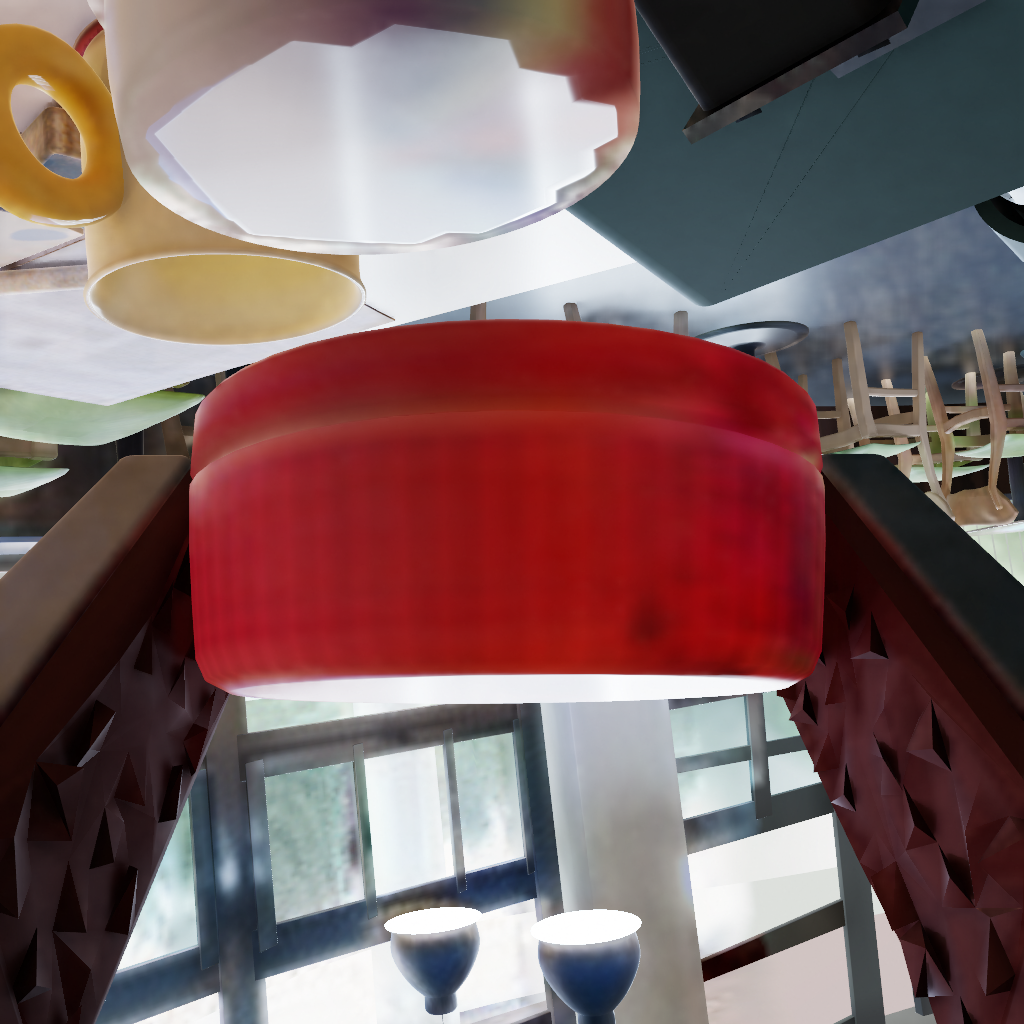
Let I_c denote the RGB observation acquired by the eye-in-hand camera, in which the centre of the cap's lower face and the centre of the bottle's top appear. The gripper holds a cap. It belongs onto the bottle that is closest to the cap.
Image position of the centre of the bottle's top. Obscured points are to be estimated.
[389, 158]
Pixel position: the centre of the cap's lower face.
[506, 439]
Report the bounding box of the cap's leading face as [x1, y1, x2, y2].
[195, 315, 815, 508]
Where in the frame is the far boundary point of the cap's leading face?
[501, 508]
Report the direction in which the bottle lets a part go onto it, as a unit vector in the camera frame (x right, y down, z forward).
[-0.11, -0.99, 0.12]
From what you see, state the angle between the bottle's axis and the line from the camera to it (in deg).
63.3
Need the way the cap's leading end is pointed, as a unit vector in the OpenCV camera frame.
[-0.01, -0.97, 0.23]
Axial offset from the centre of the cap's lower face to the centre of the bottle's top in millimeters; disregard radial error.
21.0 mm
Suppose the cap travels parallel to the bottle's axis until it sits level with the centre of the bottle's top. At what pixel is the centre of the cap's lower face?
[474, 151]
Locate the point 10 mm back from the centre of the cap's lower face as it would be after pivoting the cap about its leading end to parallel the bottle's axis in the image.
[522, 584]
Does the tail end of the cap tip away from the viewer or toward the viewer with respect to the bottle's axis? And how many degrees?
6.3° toward
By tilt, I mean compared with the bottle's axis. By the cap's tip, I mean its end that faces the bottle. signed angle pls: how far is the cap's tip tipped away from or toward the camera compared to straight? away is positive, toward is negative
+6.3°
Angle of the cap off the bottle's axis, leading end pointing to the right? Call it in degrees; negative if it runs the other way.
5.7
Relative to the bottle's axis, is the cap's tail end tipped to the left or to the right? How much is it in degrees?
5.7° left
